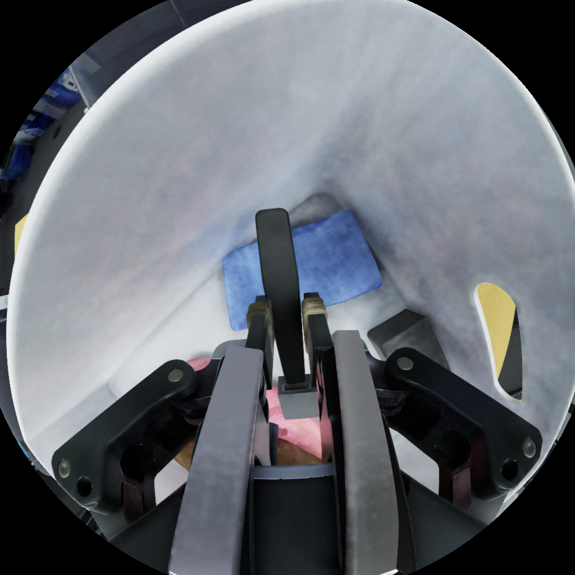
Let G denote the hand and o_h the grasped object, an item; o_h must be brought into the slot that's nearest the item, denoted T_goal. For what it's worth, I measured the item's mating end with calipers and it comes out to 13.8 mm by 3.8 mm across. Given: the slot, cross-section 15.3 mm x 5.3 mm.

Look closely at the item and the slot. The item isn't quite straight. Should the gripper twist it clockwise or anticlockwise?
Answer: clockwise

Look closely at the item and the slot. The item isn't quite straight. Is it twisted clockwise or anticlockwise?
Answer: anticlockwise

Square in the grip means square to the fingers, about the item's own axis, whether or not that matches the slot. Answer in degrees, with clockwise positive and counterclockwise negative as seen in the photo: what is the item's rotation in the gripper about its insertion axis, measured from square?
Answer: -7°

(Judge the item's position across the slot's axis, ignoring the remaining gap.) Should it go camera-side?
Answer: Yes.

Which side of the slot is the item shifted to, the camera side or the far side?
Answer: The far side, 2.5 mm.
